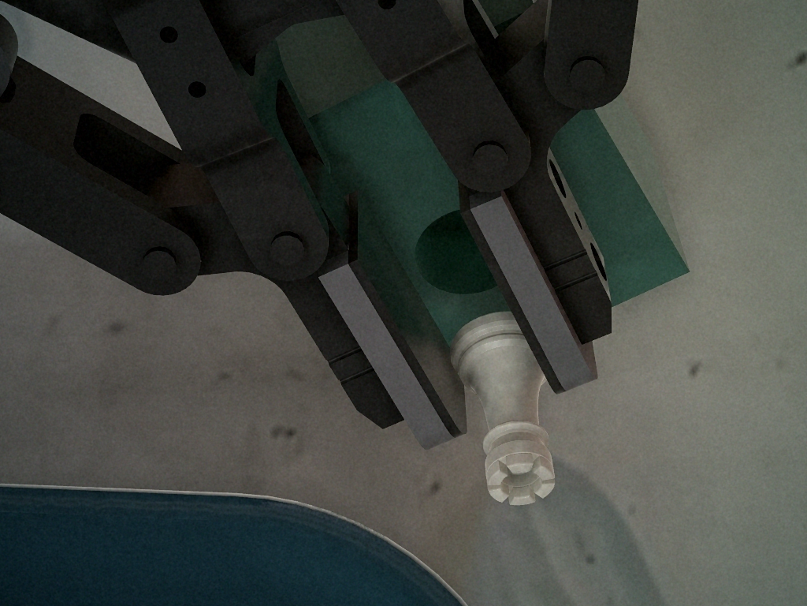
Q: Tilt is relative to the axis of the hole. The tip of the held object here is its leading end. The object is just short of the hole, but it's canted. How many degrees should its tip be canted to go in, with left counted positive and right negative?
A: +3°
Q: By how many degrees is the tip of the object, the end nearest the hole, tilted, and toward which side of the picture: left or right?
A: 3° to the right
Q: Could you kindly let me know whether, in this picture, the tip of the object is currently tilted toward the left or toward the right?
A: The tip is tilted toward the right.
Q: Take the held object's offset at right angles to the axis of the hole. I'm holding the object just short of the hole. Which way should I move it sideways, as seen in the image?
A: Left.
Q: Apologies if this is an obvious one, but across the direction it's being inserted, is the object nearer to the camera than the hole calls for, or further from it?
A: further
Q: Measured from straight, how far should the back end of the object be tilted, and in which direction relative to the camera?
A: 7°, toward the camera
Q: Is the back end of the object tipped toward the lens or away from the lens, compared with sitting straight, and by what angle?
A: Away from the lens, 7°
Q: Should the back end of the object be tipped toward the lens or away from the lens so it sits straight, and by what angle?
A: Toward the lens, 7°
